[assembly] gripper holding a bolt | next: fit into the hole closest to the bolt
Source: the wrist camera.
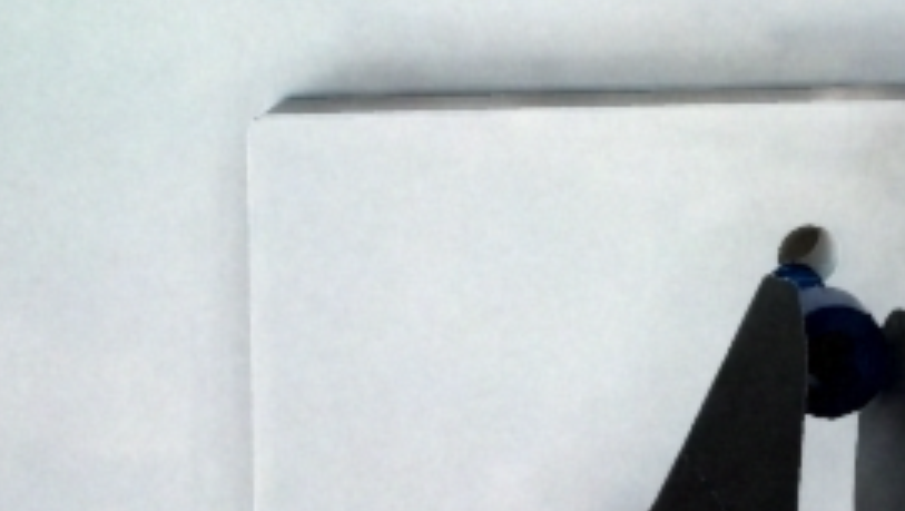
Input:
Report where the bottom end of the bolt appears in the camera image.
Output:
(791, 292)

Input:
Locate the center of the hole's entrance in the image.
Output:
(809, 255)

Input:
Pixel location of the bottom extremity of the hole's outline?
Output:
(809, 286)

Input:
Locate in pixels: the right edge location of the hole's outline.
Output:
(839, 253)

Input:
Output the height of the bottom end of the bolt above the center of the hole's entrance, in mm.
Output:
17.1 mm

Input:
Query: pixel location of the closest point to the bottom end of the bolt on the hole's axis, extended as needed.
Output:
(834, 289)

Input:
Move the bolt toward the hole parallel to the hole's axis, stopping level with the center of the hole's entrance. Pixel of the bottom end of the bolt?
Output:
(770, 257)

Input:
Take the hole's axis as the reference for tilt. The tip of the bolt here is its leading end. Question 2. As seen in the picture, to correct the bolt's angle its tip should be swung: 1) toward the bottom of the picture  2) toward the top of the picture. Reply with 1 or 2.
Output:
2

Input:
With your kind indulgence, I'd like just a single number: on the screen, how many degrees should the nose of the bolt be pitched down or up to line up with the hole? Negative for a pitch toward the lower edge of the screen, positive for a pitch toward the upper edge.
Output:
+2°
